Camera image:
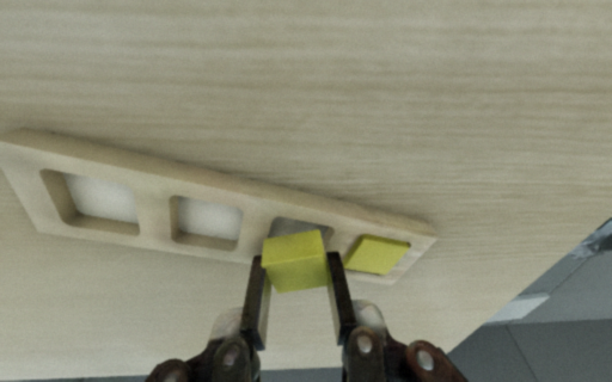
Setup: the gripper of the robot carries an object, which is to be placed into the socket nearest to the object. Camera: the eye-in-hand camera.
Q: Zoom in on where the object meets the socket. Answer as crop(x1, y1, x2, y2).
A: crop(230, 160, 380, 310)
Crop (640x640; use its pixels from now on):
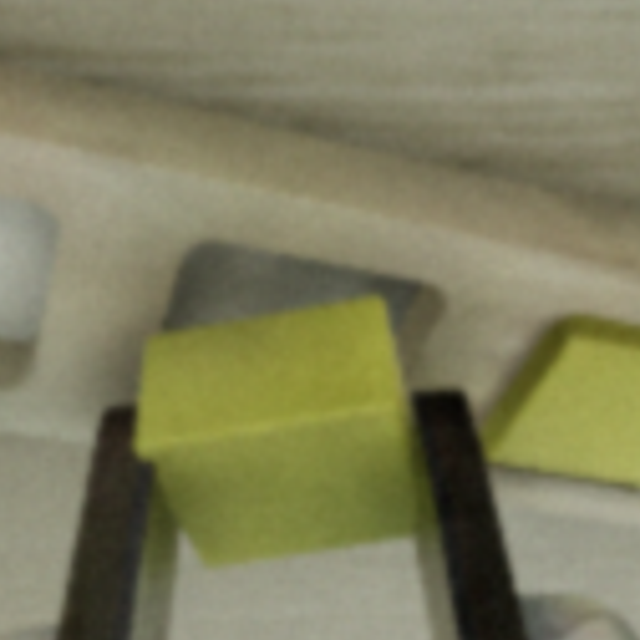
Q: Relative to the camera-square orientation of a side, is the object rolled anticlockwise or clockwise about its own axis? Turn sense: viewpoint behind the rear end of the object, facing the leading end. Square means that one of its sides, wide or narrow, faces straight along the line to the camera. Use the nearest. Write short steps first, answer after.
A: Across its leading end, its midline runs from (179, 400) to (399, 363)
Square to the camera, that would run from (174, 387) to (400, 376)
So it's rolled about 11° anticlockwise
So: Anticlockwise
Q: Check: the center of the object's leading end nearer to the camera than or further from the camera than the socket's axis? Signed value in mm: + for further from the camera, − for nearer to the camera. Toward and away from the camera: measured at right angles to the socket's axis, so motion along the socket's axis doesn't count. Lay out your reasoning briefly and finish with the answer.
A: Leading end at (288, 382), socket at (287, 354)
Gap along the axis ≈ 3.2 mm
Pushed straight in, it lands at (288, 363)
Its miss has a component of 9.0 px further from the camera
Scale that way ≈ 4.78 px/mm
Offset = 9.0 / 4.78 = 1.9 mm
So: 1.9
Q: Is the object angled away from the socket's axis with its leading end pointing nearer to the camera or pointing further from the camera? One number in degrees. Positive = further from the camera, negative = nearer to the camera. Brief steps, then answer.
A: If it were straight, the object would be seen about 51° from end-on
It's seen about 55° from end-on
Its rear end leans 55 - 51 = 4° further from the camera, so its leading end points nearer to the camera
So: -4
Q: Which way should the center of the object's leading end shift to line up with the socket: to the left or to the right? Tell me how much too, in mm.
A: 0.0 mm
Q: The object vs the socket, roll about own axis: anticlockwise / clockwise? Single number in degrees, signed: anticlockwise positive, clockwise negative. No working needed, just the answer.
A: 29
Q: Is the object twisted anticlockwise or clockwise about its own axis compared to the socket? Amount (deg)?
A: 29° anticlockwise
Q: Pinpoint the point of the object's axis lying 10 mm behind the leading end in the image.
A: (290, 448)
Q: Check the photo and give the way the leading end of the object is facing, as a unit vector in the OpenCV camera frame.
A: [-0.06, -0.63, 0.78]
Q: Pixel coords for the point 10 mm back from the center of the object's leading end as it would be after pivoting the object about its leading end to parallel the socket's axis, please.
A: (288, 446)
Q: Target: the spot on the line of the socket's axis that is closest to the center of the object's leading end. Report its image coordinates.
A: (287, 373)
